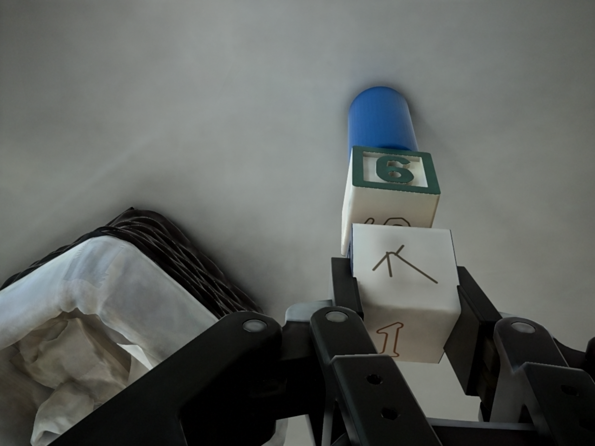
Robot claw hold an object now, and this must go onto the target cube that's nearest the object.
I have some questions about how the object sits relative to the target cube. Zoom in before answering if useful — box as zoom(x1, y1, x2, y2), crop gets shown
zoom(290, 140, 560, 410)
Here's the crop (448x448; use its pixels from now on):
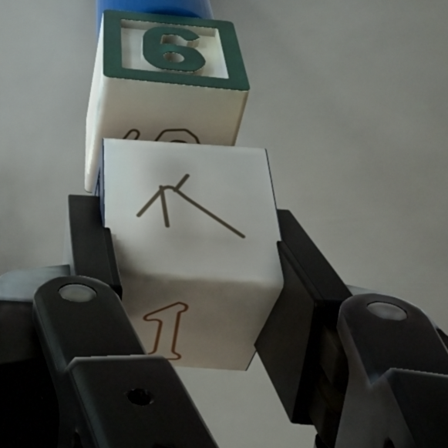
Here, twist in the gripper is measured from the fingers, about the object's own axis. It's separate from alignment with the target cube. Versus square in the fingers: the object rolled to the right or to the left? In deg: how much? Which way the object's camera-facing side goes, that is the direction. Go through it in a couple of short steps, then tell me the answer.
Across its leading end, its midline runs from [92, 186] to [246, 196]
Square in the fingers, that would run from [92, 187] to [246, 196]
So it's rolled about 0°
Final answer: 0°
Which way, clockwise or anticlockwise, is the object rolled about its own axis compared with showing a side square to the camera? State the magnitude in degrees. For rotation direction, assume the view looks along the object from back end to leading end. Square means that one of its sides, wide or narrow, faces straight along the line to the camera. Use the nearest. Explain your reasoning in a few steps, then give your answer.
Across its leading end, its midline runs from [92, 186] to [246, 196]
Square to the camera, that would run from [92, 198] to [248, 184]
So it's rolled about 14° clockwise
Final answer: 14° clockwise
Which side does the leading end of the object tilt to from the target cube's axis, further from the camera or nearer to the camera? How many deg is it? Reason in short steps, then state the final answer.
Leading end at [169, 191]
30 mm back along its center line: [183, 325]
If it were straight, that would be at [181, 303]
The difference has a component of 25.3 px further from the camera
At about 4.06 px/mm, that's 25.3 / 4.06 = 6.2 mm
Its back end leans asin(6.2 / 30) = 12° that way, so its leading end points nearer to the camera
Final answer: 12° nearer
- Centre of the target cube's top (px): [163, 144]
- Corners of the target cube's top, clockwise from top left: [102, 75], [252, 91], [219, 207], [84, 193]
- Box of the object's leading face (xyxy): [84, 135, 266, 241]
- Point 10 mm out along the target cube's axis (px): [167, 174]
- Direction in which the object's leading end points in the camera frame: [0.04, -0.74, 0.67]
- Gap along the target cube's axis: 13.6 mm
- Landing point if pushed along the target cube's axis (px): [165, 150]
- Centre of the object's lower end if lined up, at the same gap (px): [168, 185]
